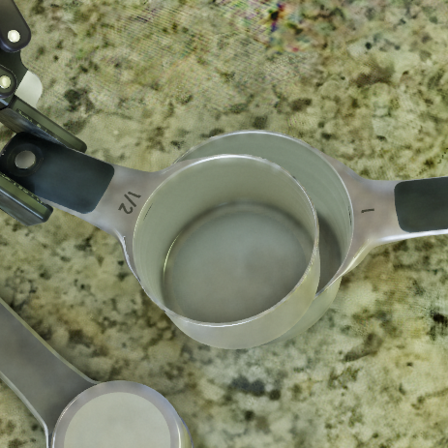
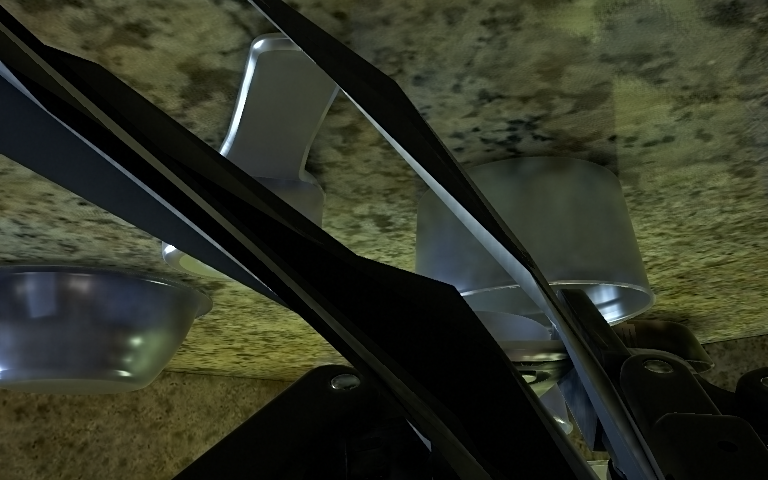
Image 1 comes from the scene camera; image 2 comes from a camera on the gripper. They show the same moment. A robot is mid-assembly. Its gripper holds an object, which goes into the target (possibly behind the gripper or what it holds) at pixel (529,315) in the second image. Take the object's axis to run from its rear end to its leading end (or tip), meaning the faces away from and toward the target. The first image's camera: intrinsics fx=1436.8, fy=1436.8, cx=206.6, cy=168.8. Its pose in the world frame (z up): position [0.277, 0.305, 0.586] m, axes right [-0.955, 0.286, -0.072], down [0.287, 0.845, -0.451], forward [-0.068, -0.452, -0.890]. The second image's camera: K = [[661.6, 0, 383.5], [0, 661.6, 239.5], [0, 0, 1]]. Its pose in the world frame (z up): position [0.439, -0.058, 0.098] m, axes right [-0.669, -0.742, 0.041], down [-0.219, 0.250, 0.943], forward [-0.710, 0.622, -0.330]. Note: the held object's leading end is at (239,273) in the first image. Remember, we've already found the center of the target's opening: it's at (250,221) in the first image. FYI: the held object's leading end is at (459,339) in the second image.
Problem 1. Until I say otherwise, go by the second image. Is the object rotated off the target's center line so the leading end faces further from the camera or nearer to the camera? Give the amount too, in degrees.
further, 7 degrees
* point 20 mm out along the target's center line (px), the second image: (536,370)
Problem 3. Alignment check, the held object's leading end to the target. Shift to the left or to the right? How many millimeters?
right, 26 mm
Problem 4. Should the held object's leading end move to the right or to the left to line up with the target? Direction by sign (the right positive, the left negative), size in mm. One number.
26
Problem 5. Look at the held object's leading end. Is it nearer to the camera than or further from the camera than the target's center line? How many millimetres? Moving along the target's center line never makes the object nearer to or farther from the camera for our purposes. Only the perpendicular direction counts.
further, 3 mm
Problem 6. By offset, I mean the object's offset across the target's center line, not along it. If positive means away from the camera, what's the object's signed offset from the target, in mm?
+3 mm
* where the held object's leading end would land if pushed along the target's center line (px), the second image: (458,322)
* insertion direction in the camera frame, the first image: [0.07, 0.45, 0.89]
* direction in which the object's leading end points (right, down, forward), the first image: [0.19, 0.47, 0.86]
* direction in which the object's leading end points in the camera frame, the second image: [-0.01, -0.90, 0.44]
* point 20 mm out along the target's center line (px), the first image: (248,200)
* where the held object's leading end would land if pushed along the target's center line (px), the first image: (240,279)
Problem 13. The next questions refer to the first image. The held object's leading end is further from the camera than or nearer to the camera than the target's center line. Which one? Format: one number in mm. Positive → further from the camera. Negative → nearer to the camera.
-25
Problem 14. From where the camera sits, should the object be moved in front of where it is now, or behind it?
behind
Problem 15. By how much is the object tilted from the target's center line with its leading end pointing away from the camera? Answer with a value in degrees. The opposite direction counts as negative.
-2
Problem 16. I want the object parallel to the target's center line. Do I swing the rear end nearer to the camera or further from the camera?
nearer
